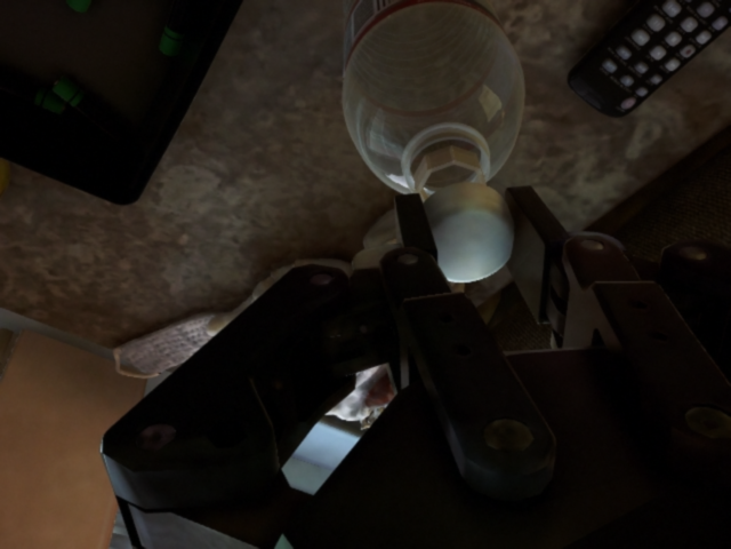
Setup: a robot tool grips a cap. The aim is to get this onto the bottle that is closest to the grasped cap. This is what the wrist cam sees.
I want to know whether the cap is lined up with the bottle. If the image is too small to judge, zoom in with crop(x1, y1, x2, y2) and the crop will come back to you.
crop(340, 110, 530, 300)
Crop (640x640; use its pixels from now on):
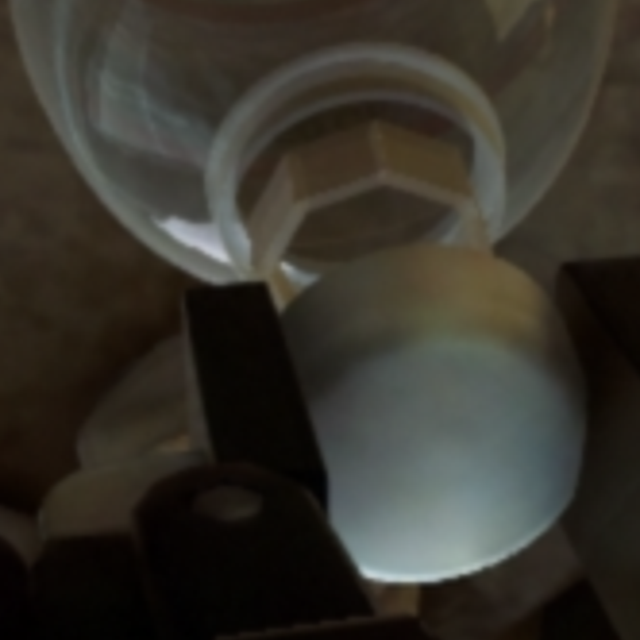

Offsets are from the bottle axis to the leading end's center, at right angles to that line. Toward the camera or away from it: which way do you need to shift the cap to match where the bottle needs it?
Away

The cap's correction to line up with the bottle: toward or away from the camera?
Away

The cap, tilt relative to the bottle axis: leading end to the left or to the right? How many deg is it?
Left, 3°

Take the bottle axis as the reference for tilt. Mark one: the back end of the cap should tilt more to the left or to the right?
left

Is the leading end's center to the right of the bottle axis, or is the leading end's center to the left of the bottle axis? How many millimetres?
Right, 1 mm

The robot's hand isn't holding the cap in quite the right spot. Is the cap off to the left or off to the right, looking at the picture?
It's off to the right.

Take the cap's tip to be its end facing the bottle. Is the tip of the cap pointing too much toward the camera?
No

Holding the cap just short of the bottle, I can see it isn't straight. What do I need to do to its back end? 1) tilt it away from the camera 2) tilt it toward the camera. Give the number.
1
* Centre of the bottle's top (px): [376, 271]
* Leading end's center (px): [408, 385]
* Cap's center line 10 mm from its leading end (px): [431, 455]
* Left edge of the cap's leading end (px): [250, 425]
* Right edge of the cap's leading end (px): [570, 344]
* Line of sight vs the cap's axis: 35°
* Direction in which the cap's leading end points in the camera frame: [-0.05, -0.61, 0.79]
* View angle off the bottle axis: 39°
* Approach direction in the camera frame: [-0.03, -0.71, 0.70]
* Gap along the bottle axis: 18 mm
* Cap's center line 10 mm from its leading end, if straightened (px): [427, 468]
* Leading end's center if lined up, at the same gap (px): [404, 402]
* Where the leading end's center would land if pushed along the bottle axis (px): [380, 255]
